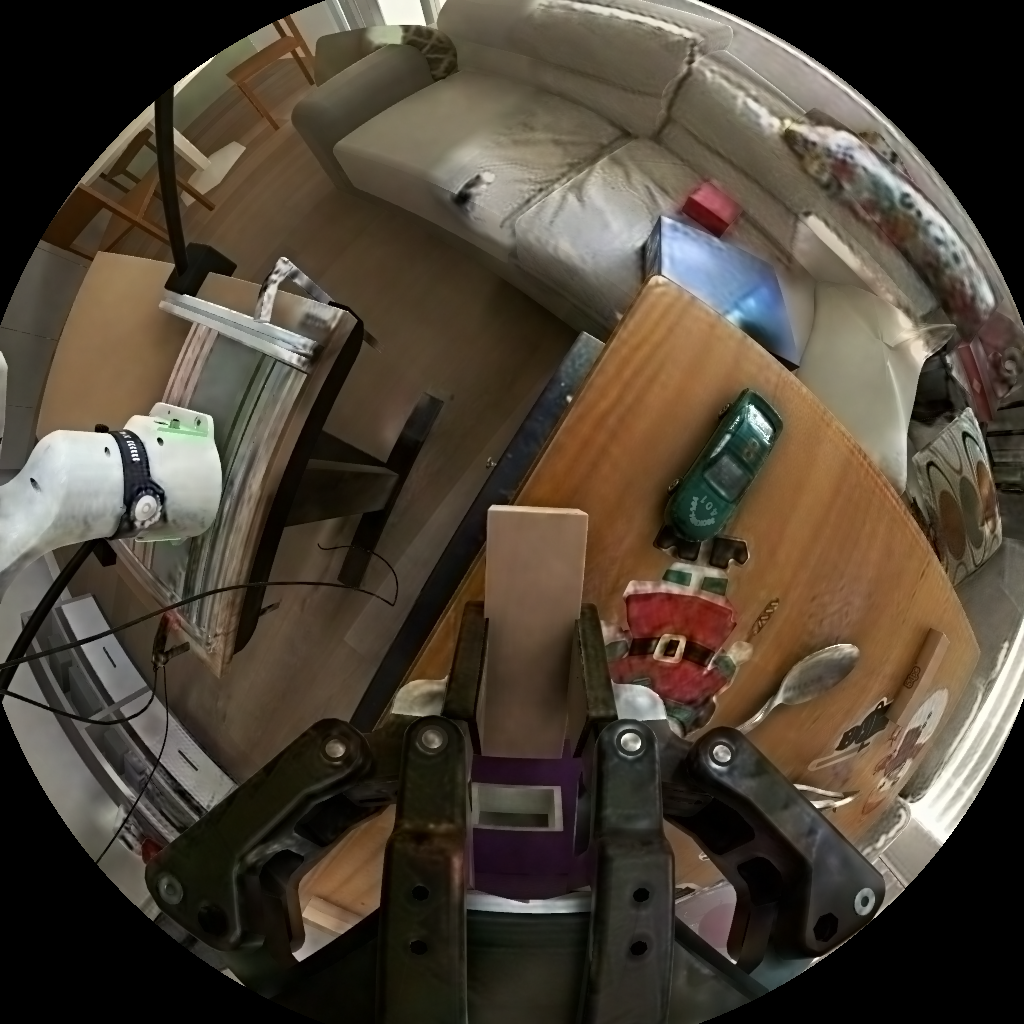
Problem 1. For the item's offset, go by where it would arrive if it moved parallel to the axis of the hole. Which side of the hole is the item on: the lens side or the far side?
the far side
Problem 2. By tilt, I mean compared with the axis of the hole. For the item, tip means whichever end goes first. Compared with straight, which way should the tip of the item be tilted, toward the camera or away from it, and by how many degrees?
Away from the camera, 11°
